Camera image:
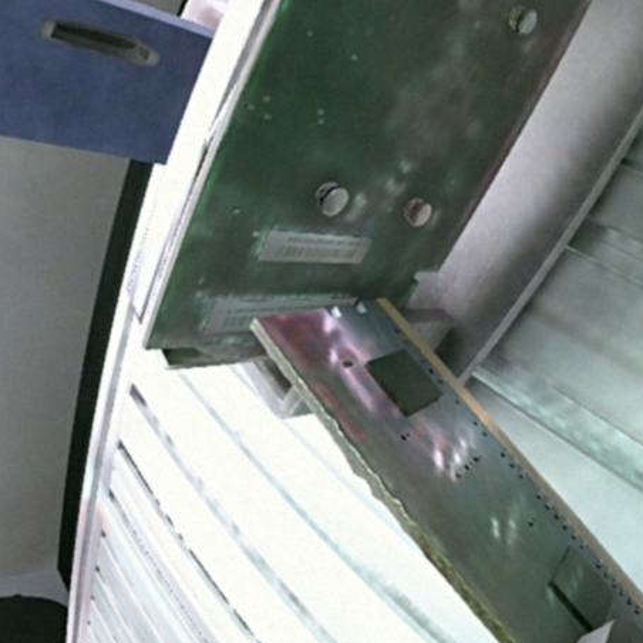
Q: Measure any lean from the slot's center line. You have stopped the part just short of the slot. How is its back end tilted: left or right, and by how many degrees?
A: Right, 3.9°

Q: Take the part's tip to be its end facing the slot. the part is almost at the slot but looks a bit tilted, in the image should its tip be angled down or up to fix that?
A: its tip should be angled down.

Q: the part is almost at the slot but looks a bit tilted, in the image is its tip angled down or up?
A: its tip is angled up.

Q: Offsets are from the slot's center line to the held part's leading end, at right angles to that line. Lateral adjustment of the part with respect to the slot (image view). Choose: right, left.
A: Left

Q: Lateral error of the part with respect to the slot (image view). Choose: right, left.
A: Right

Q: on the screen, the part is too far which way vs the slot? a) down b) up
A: a

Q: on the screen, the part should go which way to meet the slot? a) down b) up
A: b

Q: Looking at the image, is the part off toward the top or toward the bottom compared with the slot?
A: It's off toward the bottom of the image.
